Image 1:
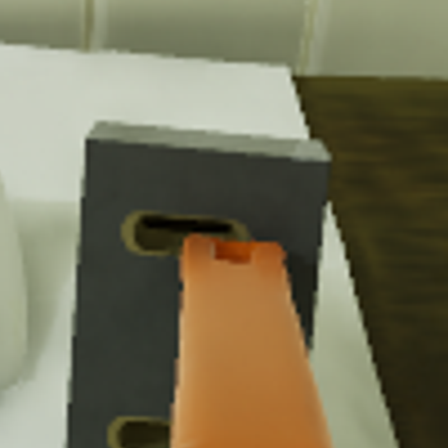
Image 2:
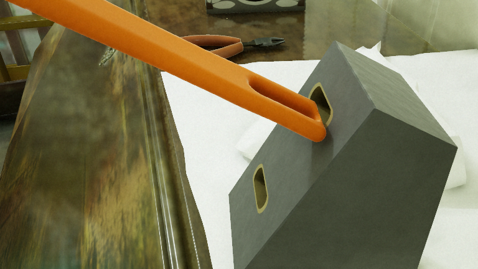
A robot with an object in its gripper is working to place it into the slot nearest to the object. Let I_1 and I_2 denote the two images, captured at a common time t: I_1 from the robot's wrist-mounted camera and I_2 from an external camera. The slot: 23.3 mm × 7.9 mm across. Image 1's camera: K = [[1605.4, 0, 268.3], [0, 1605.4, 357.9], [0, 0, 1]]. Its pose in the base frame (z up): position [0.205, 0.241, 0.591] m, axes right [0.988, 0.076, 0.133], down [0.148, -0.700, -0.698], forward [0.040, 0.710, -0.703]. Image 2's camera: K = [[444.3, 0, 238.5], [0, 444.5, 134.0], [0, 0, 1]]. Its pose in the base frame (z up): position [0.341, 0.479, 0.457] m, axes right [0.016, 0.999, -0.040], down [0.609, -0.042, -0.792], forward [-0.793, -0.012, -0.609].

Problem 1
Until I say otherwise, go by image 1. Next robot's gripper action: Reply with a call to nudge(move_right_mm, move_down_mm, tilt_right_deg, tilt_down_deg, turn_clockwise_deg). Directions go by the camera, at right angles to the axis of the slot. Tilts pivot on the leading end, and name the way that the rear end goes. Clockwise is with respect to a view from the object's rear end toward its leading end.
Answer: nudge(-10.4, -3.1, 0, 1, -1)
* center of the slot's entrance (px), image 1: (185, 236)
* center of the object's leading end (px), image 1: (233, 251)
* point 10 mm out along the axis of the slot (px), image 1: (184, 245)
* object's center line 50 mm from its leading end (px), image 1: (236, 297)
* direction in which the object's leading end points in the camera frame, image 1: [-0.03, -0.24, 0.97]
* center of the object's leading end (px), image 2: (319, 123)
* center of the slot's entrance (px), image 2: (319, 105)
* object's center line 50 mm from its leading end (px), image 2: (197, 68)
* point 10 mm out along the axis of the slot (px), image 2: (298, 96)
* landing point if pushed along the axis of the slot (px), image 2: (322, 125)
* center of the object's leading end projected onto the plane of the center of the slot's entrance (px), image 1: (233, 250)
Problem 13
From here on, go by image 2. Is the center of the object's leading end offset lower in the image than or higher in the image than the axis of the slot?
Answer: lower
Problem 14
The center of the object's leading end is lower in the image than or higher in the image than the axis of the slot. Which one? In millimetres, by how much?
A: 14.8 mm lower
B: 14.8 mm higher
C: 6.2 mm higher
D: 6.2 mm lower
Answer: D
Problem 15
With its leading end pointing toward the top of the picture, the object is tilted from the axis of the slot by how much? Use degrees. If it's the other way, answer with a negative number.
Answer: -1
